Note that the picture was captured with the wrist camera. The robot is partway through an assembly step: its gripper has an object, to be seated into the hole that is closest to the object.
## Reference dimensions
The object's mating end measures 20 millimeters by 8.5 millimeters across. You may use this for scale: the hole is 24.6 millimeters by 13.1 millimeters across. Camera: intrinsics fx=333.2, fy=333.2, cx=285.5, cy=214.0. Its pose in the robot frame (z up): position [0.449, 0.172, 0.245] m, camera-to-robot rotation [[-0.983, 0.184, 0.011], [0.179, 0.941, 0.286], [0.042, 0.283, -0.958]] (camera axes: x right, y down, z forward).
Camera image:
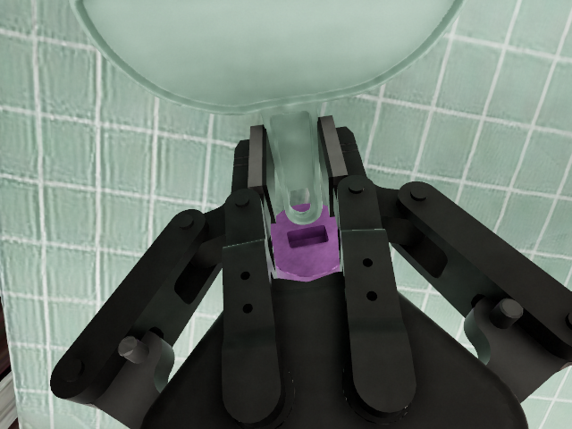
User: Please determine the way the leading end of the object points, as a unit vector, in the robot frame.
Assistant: [-0.01, 0.81, -0.59]
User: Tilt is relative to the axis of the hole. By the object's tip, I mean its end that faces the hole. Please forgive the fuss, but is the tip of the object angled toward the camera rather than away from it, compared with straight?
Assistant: No
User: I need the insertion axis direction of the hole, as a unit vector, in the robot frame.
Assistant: [0.00, 0.83, -0.56]
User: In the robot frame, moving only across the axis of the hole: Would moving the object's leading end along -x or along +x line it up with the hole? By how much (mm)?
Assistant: -x, 0.2 mm
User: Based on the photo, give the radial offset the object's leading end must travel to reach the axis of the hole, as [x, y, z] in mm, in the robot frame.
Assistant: [-0.2, 0.0, 0.1]
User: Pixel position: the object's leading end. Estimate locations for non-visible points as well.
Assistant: [304, 219]
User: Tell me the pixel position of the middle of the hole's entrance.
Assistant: [307, 236]
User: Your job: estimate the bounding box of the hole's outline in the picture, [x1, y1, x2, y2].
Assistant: [286, 224, 329, 248]
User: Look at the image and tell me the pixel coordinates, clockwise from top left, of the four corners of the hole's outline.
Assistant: [286, 231], [324, 224], [329, 241], [289, 248]
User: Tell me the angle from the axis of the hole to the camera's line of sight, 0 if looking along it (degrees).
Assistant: 35°
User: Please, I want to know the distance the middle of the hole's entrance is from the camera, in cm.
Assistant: 20.7 cm
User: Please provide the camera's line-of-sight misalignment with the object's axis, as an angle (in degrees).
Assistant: 36°
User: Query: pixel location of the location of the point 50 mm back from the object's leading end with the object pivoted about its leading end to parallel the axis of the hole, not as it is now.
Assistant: [295, 153]
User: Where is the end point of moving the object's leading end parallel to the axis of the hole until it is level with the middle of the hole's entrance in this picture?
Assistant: [307, 236]
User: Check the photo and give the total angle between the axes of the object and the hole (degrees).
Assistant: 3°
